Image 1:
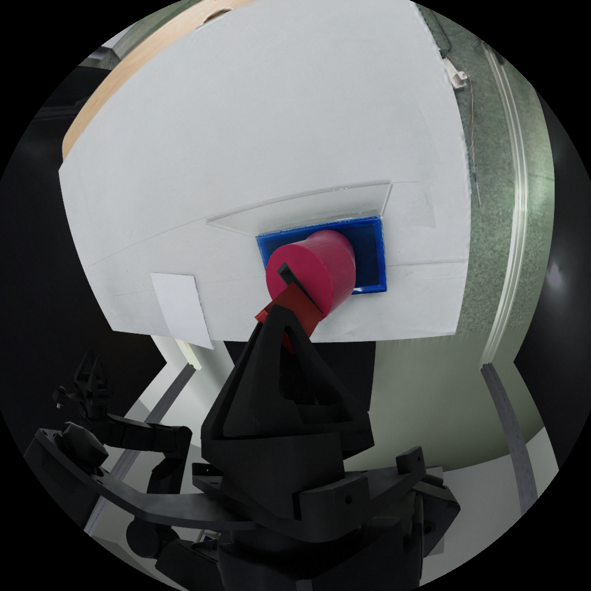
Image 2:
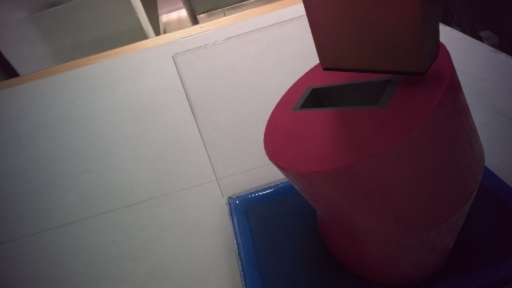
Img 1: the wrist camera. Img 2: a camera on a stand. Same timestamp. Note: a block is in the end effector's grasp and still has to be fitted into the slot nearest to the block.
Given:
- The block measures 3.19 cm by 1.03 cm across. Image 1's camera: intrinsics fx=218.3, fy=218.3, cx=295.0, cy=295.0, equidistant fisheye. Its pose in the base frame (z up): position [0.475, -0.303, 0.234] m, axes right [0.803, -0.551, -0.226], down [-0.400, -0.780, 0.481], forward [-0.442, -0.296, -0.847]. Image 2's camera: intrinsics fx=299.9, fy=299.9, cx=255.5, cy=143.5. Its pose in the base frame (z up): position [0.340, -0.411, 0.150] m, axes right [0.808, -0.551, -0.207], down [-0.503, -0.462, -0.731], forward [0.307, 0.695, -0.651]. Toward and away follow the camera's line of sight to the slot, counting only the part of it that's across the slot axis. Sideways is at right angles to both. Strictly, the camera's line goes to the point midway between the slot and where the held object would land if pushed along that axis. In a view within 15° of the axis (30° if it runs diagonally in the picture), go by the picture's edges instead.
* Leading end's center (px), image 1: (304, 300)
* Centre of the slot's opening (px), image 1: (295, 286)
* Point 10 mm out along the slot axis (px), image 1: (287, 290)
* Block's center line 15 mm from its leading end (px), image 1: (296, 310)
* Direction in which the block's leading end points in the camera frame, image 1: [0.39, -0.42, 0.82]
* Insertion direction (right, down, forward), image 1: [0.61, -0.34, 0.72]
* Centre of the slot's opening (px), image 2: (340, 95)
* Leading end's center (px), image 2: (375, 64)
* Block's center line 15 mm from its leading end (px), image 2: (367, 15)
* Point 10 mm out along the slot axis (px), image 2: (326, 73)
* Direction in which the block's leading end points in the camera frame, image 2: [0.37, 0.72, 0.58]
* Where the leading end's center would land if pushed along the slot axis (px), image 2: (383, 80)
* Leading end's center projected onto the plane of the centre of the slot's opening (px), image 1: (309, 297)
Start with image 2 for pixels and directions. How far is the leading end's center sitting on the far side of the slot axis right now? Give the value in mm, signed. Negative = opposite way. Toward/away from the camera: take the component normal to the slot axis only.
-5
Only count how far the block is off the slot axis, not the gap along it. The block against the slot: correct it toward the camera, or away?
away
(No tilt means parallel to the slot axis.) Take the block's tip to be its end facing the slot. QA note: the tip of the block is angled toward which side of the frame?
Left
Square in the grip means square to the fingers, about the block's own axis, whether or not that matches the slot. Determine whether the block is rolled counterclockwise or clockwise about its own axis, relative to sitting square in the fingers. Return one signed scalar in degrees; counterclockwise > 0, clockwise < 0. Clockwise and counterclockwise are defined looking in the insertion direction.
0
